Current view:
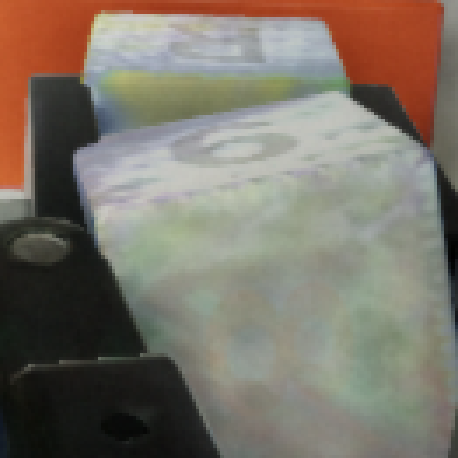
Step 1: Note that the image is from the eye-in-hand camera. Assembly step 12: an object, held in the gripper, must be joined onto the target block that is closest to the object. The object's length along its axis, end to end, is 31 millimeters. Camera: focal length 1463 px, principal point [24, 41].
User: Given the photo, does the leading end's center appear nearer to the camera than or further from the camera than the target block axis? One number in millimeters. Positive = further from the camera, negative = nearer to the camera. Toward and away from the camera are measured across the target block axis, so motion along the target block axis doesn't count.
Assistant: 2
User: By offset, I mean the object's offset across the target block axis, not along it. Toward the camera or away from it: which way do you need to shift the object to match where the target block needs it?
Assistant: Toward
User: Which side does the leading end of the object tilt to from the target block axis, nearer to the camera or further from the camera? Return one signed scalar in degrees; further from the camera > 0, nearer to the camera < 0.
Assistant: 5
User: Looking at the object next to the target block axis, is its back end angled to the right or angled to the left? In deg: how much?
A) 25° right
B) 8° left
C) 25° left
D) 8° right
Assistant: D
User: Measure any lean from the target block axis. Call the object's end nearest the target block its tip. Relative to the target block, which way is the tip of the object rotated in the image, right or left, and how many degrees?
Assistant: Left, 8 degrees
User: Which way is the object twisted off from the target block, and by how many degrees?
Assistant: Counterclockwise, 10°
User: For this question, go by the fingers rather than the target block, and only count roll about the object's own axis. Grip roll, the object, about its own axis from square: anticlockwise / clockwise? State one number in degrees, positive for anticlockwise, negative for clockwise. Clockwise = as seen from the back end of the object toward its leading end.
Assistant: 11
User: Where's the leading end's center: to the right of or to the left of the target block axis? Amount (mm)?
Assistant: 1 mm right
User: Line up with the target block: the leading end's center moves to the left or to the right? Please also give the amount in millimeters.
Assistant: 1 mm left
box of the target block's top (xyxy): [76, 71, 353, 330]
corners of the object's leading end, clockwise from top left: [64, 137], [342, 88], [380, 356], [110, 405]
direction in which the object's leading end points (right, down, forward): [-0.04, -0.14, 0.99]
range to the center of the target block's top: 16.6 cm
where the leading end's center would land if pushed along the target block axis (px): [221, 217]
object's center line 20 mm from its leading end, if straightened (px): [233, 331]
